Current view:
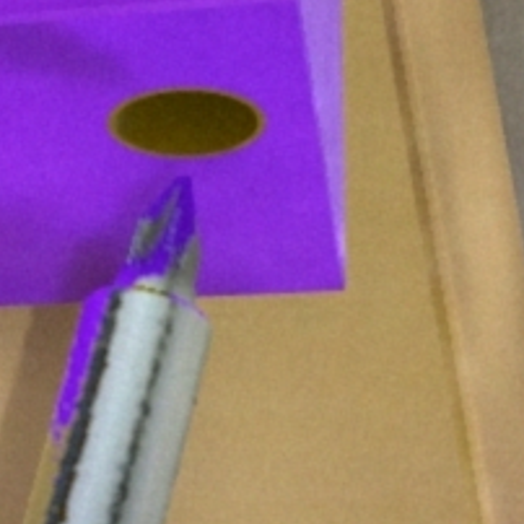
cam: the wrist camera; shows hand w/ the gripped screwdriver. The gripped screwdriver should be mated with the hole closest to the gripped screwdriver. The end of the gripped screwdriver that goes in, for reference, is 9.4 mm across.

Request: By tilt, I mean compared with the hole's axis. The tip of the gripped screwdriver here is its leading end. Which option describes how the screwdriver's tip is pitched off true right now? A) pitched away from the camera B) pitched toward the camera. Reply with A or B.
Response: A

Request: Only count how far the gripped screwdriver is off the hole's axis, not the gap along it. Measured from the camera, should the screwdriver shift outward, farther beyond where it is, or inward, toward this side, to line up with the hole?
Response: Outward

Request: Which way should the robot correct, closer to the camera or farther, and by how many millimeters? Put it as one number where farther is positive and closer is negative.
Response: +3.4 mm

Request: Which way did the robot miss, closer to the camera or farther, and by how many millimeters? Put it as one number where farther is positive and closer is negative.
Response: -3.4 mm

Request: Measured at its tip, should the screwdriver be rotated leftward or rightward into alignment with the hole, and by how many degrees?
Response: Leftward, 12.3°
